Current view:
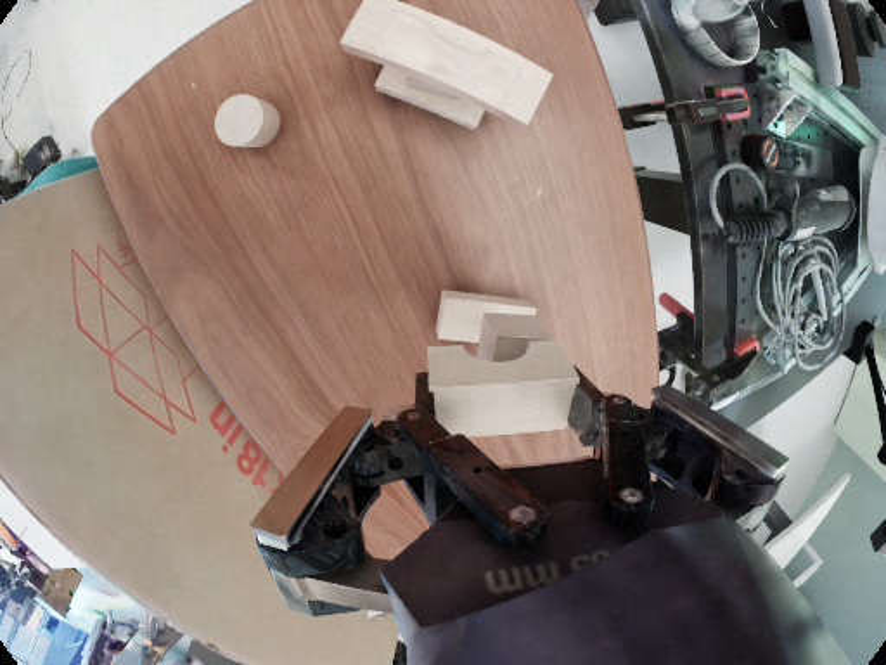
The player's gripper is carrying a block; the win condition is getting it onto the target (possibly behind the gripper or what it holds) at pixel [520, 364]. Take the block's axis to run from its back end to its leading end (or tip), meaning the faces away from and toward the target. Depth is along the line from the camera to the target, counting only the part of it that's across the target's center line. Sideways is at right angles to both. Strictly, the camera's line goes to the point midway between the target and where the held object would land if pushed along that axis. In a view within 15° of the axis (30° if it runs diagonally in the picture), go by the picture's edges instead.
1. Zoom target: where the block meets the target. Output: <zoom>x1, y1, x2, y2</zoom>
<zoom>360, 240, 600, 480</zoom>
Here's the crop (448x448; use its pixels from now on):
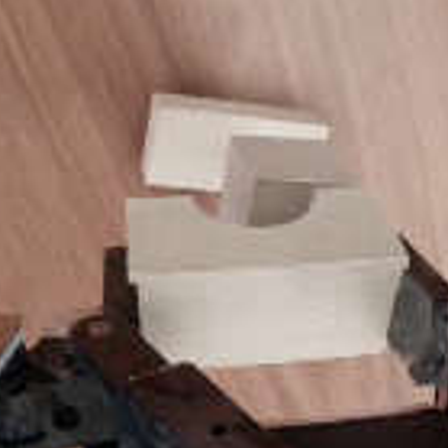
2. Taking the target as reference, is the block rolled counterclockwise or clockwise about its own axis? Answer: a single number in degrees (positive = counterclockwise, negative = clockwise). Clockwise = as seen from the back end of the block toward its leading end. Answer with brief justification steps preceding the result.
Across its leading end, its midline runs from x=127, y=246 to x=362, y=234
Matched to the target, that would run from x=127, y=236 to x=359, y=244
So it's rolled about 6° counterclockwise
Final answer: 6
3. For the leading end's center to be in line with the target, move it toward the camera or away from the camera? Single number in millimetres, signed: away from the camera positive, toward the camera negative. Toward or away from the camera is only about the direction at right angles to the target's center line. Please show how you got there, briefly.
Leading end at x=248, y=241, target at x=298, y=232
Gap along the axis ≈ 3.5 mm
Pushed straight on, it lands at x=245, y=234
Its miss has a component of 23.1 px toward the camera
Scale that way ≈ 3.19 px/mm
Offset = 23.1 / 3.19 = 7.2 mm
Final answer: 7.2
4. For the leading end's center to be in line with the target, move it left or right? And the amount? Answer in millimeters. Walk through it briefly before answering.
Leading end at x=248, y=241, target at x=298, y=232
Gap along the axis ≈ 3.5 mm
Pushed straight on, it lands at x=245, y=234
Its miss has a component of 47.9 px left
Scale that way ≈ 3.86 px/mm
Offset = 47.9 / 3.86 = 12.4 mm
Final answer: Right, 12.4 mm
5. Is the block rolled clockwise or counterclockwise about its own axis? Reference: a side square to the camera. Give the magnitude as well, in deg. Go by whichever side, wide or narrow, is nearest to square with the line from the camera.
Clockwise, 17°
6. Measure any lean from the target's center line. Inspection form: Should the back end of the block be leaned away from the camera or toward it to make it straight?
The back end should be leaned 3° toward the camera.
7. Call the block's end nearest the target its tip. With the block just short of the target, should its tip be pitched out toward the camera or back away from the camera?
Back away from the camera
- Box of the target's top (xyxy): [235, 178, 361, 281]
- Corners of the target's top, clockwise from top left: x=253, y=178, x=361, y=181, x=337, y=280, x=235, y=281
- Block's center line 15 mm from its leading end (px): x=259, y=278
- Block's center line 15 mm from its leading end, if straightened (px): x=262, y=274
